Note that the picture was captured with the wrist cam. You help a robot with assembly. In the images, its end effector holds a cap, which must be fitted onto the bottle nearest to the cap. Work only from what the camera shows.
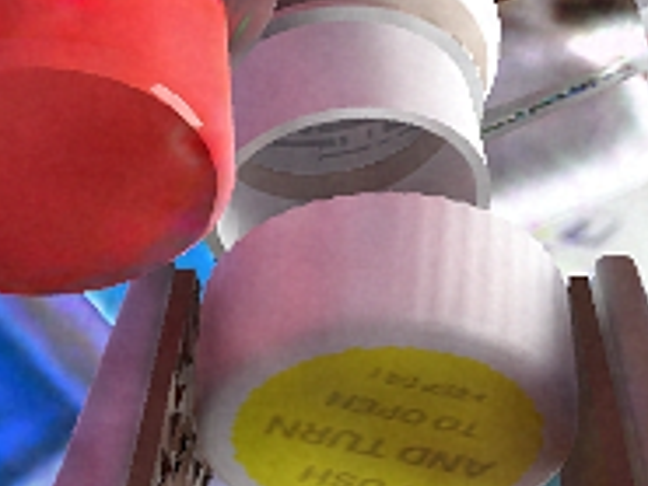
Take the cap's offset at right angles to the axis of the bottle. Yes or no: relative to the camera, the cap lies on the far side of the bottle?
Yes

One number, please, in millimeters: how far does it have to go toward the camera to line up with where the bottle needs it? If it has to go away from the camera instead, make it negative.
+2.6 mm

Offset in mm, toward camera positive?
-2.6 mm

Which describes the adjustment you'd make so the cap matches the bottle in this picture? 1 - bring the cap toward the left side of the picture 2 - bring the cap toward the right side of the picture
1

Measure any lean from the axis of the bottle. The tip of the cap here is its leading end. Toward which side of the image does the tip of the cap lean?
Right
